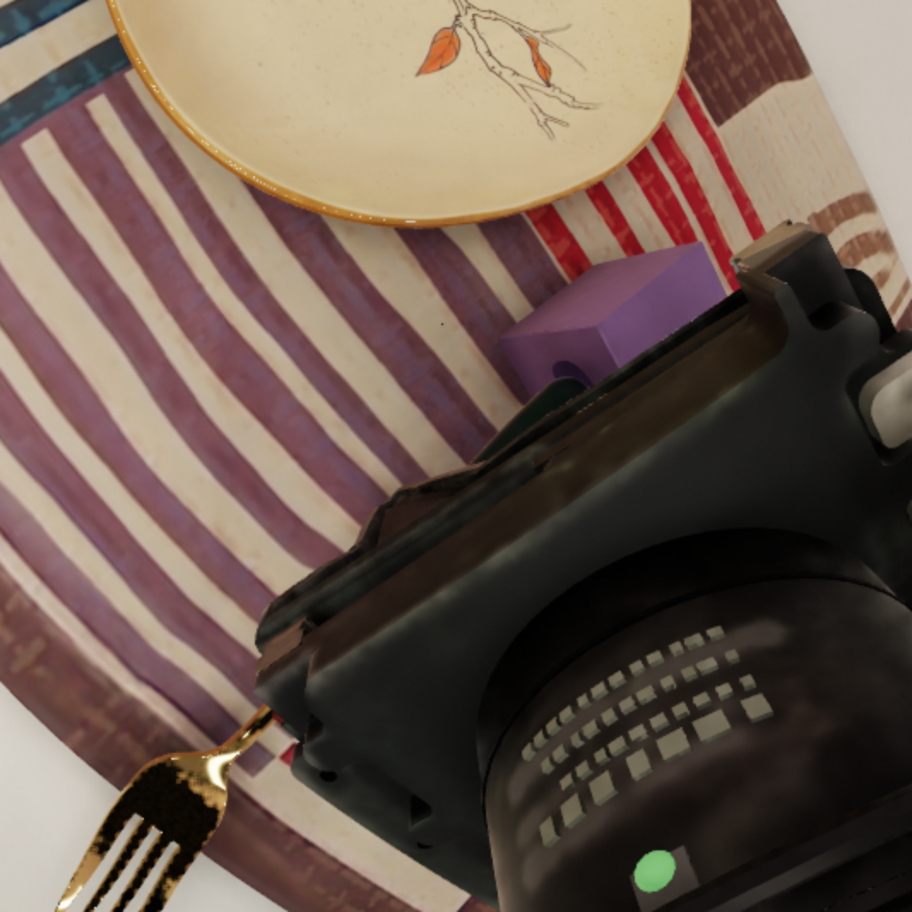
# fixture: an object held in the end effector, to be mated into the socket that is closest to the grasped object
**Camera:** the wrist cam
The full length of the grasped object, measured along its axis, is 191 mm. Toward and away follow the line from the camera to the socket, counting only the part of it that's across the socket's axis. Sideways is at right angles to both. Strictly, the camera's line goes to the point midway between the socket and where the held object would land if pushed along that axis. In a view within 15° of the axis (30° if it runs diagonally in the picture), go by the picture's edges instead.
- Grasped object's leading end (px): (583, 386)
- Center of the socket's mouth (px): (578, 391)
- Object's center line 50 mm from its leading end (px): (458, 517)
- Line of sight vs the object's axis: 63°
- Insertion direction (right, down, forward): [0.65, -0.56, 0.52]
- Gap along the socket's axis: 1.6 mm
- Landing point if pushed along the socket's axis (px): (587, 383)
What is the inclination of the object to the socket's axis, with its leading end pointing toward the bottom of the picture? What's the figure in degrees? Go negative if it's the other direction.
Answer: -5
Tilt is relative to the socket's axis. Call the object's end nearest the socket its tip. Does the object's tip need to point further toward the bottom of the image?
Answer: Yes
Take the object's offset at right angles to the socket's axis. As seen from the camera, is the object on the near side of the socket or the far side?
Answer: near
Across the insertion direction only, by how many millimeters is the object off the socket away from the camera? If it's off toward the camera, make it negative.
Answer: -6.7 mm
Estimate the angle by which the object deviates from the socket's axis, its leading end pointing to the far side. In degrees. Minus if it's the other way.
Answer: -3
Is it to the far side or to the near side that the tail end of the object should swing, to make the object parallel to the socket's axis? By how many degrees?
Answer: Near side, 3°
